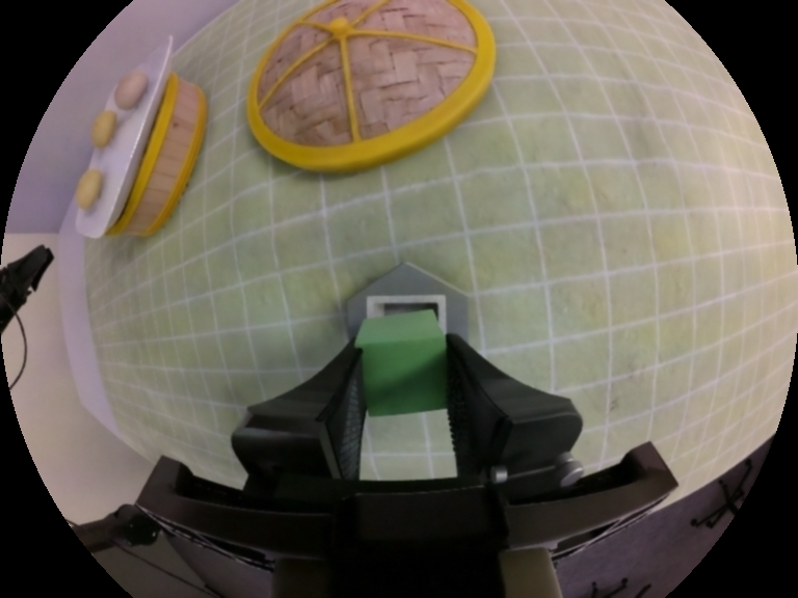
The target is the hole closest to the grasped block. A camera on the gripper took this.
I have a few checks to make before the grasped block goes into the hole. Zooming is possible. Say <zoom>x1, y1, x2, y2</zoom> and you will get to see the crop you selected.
<zoom>320, 260, 450, 390</zoom>
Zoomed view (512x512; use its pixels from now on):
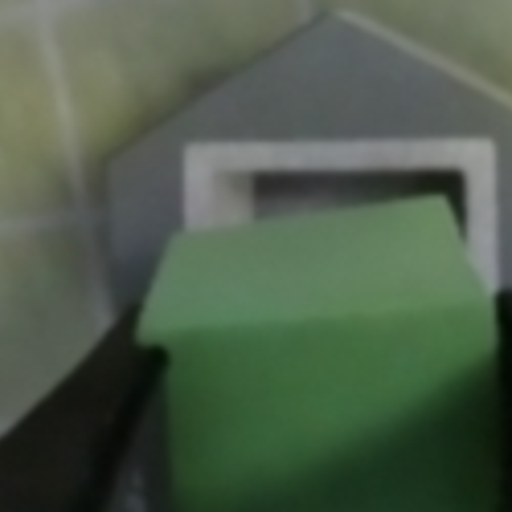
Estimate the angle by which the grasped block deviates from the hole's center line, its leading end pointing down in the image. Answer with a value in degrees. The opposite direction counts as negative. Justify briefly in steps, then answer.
Leading end at (324, 336)
30 mm back along its center line: (332, 447)
If it were straight, that would be at (262, 410)
The difference has a component of 35.0 px down in the image
At about 8.97 px/mm, that's 35.0 / 8.97 = 3.9 mm
Its rear end leans asin(3.9 / 30) = 7° that way, so its leading end points up in the image
Final answer: -7
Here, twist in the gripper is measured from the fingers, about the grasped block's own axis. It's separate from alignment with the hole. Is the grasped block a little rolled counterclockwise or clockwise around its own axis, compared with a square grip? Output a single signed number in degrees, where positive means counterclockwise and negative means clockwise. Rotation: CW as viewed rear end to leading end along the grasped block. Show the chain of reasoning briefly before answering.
Across its leading end, its midline runs from (189, 353) to (459, 317)
Square in the fingers, that would run from (187, 338) to (460, 332)
So it's rolled about 7° counterclockwise
Final answer: 7
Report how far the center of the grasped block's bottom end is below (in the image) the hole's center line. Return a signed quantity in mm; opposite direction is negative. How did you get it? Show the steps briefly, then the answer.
Leading end at (324, 336), hole at (338, 294)
Gap along the axis ≈ 16.3 mm
Pushed straight in, it lands at (348, 307)
Its miss has a component of 12.4 px down in the image
Scale that way ≈ 6.74 px/mm
Offset = 12.4 / 6.74 = 1.8 mm
Final answer: 1.8
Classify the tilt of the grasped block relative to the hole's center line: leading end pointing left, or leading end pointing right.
left
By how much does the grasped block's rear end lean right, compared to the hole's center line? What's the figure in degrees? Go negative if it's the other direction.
14
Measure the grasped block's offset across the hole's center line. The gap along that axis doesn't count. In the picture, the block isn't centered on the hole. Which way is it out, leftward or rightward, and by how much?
Rightward, 1.5 mm
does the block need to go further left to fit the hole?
yes
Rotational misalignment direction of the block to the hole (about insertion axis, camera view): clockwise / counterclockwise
counterclockwise
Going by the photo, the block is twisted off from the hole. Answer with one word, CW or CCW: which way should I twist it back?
CW
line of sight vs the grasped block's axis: 23 degrees
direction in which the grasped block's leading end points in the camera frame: [-0.02, -0.23, 0.97]
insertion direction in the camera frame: [0.22, -0.10, 0.97]
